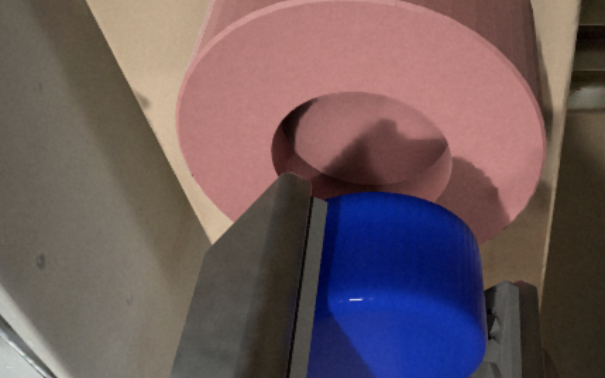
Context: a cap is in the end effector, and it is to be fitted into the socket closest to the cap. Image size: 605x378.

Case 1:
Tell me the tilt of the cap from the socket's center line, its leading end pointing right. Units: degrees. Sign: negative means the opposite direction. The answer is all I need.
-4
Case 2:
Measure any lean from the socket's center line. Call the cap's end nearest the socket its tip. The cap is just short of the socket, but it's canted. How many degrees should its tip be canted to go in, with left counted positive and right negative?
-4°
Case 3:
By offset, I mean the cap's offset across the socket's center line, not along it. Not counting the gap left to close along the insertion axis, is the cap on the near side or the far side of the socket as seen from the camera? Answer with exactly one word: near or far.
near
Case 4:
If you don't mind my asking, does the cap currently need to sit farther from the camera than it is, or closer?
farther
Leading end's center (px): (376, 262)
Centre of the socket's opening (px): (361, 164)
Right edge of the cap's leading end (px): (478, 267)
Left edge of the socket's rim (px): (271, 154)
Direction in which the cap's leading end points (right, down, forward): [-0.03, -0.83, 0.55]
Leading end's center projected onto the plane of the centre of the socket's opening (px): (386, 144)
